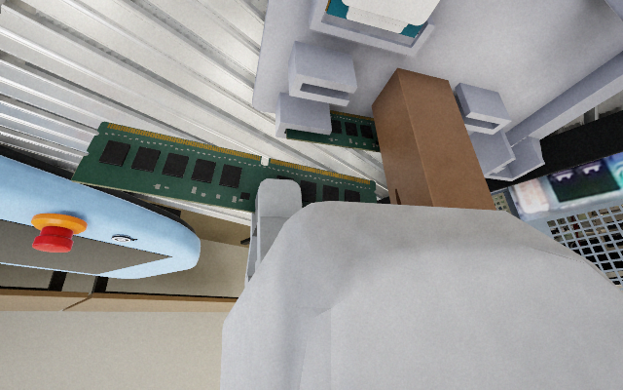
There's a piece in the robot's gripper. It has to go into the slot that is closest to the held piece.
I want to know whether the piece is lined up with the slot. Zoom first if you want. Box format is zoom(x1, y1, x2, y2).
zoom(140, 0, 490, 350)
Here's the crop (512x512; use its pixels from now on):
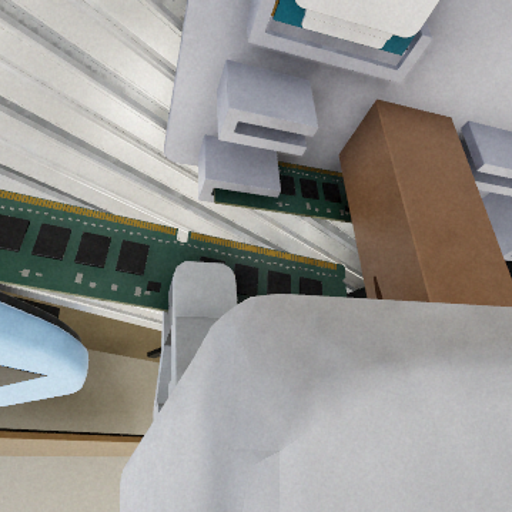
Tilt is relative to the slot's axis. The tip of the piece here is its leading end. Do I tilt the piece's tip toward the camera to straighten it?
No.
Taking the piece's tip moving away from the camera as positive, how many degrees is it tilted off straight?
-3°
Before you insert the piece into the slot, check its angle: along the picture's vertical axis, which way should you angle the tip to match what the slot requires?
Up
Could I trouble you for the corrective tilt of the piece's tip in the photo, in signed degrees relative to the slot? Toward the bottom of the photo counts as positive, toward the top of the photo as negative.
-6°
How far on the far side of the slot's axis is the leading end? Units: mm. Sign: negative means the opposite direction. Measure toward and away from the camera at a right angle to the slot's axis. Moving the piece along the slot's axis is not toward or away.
-0.8
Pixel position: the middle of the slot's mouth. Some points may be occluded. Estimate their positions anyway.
(382, 313)
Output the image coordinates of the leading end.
(346, 302)
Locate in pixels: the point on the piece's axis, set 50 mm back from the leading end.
(210, 275)
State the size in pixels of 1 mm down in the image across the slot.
2.7
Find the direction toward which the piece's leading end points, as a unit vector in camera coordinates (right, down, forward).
[0.95, 0.19, 0.24]
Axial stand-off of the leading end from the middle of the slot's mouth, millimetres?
15.9 mm
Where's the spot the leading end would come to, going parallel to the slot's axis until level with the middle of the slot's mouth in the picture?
(384, 305)
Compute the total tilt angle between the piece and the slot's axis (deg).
7°
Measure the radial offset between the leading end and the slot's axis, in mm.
3.2 mm
